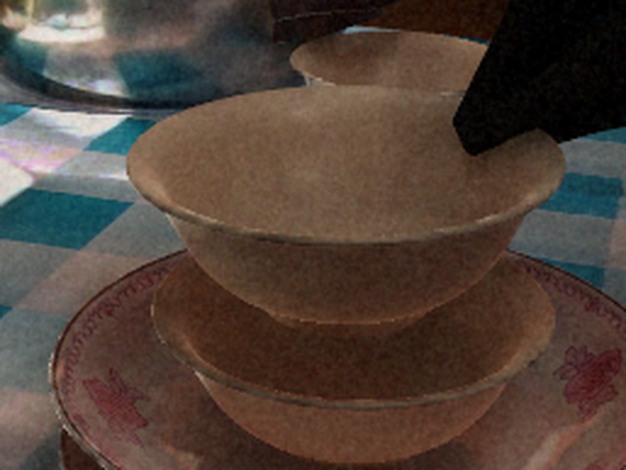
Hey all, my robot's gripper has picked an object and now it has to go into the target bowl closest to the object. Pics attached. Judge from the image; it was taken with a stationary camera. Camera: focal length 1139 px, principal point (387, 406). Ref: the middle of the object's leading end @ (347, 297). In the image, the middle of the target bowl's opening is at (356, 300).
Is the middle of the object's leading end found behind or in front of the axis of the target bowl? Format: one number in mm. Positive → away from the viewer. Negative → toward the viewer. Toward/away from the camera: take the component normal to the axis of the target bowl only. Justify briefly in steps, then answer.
Lower end at (347, 297), target bowl at (356, 300)
Gap along the axis ≈ 2.9 mm
Pushed straight in, it lands at (347, 306)
Its miss has a component of 5.9 px toward the viewer
Scale that way ≈ 1.61 px/mm
Offset = 5.9 / 1.61 = 3.7 mm
So: -3.7
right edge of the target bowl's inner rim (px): (541, 305)
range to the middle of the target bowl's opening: 33.1 cm
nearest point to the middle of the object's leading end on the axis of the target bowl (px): (356, 291)
